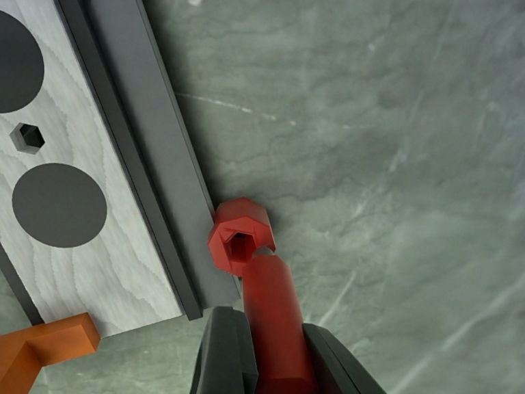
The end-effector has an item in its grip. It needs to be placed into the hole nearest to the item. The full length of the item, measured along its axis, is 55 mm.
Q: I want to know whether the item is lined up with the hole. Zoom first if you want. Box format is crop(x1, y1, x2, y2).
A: crop(200, 210, 310, 320)
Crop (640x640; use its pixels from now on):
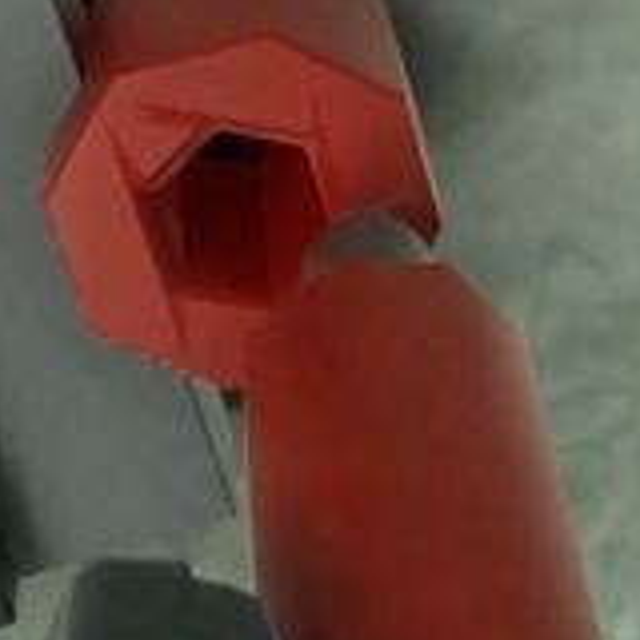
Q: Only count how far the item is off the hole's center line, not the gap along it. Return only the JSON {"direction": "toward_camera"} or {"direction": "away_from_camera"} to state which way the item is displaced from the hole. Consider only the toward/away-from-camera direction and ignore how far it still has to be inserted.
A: {"direction": "away_from_camera"}
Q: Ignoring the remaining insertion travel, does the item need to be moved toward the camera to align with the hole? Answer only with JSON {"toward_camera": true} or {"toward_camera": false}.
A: {"toward_camera": true}
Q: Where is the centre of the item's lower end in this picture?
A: (362, 241)
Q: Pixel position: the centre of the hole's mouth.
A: (245, 217)
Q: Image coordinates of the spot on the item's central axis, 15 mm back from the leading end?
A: (386, 407)
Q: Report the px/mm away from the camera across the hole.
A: 18.6
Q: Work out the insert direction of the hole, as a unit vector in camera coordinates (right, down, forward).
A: [-0.08, -0.35, 0.93]
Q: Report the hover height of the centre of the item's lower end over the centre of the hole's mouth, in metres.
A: 0.0020 m
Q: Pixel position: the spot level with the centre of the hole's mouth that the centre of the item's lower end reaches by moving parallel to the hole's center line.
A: (359, 222)
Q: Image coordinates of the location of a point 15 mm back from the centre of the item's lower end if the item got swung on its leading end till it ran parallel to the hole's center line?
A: (391, 404)
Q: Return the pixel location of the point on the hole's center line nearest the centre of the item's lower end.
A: (247, 236)
